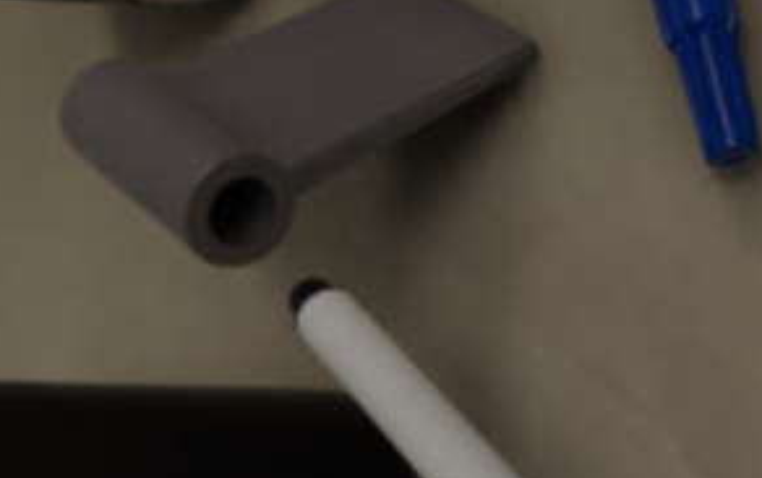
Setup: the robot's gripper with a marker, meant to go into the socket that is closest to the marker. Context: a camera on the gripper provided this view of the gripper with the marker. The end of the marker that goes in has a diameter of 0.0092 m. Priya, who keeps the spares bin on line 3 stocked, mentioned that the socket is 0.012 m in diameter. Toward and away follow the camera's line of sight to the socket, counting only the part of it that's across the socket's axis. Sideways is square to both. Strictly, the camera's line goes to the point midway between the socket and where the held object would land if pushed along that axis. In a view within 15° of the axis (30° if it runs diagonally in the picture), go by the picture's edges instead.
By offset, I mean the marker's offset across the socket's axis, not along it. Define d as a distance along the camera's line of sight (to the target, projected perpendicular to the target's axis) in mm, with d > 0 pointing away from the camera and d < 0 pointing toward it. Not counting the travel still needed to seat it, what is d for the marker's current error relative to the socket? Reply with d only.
-6

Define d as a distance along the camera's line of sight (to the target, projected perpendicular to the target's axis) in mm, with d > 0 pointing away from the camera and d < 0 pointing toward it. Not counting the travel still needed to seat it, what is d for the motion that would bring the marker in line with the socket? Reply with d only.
6

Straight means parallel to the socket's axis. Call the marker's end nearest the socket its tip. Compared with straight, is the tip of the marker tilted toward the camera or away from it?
The tip is tilted 5.9° away from the camera.

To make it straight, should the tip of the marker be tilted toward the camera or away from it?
The tip should be tilted 5.9° toward the camera.

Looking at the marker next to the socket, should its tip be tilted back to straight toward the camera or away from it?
Its tip should be tilted back toward the camera.

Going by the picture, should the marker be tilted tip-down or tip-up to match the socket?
tip-down
